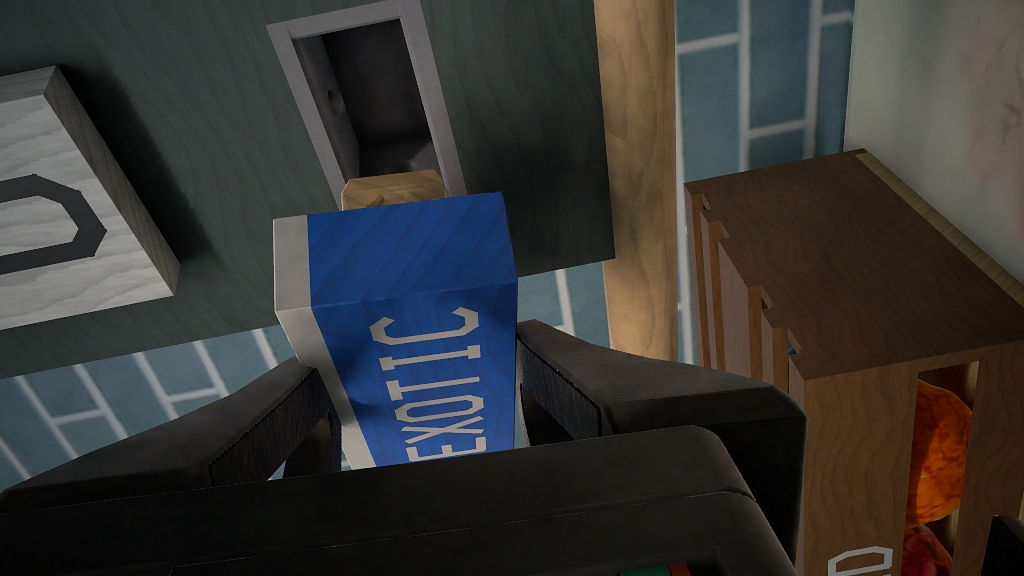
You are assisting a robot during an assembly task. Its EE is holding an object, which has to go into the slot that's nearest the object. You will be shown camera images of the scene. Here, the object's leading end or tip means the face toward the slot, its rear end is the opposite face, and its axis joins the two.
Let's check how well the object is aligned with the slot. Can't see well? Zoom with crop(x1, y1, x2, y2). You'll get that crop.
crop(90, 0, 660, 570)
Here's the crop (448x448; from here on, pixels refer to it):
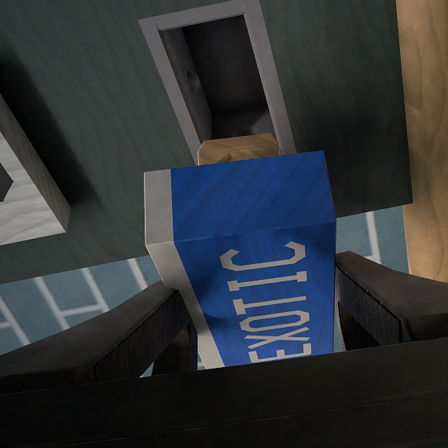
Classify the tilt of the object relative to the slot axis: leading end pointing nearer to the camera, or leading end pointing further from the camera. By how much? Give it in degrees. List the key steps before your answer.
Leading end at [245, 181]
30 mm back along its center line: [257, 289]
If it were straight, that would be at [251, 273]
The difference has a component of 19.8 px further from the camera
At about 2.84 px/mm, that's 19.8 / 2.84 = 7.0 mm
Its rear end leans asin(7.0 / 30) = 13° that way, so its leading end points nearer to the camera
=> 13° nearer
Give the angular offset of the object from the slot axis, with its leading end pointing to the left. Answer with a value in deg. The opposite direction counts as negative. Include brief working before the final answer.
Leading end at [245, 181]
30 mm back along its center line: [257, 289]
If it were straight, that would be at [251, 273]
The difference has a component of 5.4 px to the right
At about 4.49 px/mm, that's 5.4 / 4.49 = 1.2 mm
Its rear end leans asin(1.2 / 30) = 2° that way, so its leading end points to the left
=> +2
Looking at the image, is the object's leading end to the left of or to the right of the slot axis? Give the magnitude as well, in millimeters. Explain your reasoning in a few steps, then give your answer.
Leading end at [245, 181], slot at [226, 96]
Gap along the axis ≈ 18.5 mm
Pushed straight in, it lands at [242, 135]
Its miss has a component of 14.6 px to the right
Scale that way ≈ 3.85 px/mm
Offset = 14.6 / 3.85 = 3.8 mm
=> 3.8 mm right
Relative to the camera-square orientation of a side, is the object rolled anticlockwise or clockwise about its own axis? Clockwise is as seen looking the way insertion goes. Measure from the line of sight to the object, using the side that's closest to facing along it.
Anticlockwise
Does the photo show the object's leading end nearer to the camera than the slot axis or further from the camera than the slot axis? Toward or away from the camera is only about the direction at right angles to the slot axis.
Further
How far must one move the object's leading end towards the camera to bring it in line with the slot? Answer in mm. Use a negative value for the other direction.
+12.9
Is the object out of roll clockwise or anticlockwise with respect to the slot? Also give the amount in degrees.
7° clockwise
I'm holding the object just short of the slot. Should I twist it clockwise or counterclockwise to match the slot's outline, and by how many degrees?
Counterclockwise, 7 degrees.
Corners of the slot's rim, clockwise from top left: [159, 31], [245, 13], [281, 150], [210, 164]
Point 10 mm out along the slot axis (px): [227, 120]
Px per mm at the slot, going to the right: 4.0
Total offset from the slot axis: 13.5 mm
